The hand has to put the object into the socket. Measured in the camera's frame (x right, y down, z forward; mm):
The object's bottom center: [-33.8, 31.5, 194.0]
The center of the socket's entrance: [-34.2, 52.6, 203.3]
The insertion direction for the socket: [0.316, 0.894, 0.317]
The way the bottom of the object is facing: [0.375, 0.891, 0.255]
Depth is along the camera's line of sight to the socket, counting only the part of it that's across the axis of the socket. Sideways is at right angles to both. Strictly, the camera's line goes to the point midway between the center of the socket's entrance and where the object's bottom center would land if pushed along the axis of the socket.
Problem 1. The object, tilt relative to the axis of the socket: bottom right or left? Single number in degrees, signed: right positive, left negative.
2.3
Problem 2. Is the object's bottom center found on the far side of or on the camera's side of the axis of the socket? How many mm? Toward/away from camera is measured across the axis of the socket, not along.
camera's side, 4.4 mm
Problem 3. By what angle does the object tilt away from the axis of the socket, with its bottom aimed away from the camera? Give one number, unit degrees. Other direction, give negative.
-4.3
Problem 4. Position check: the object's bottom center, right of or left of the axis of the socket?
right
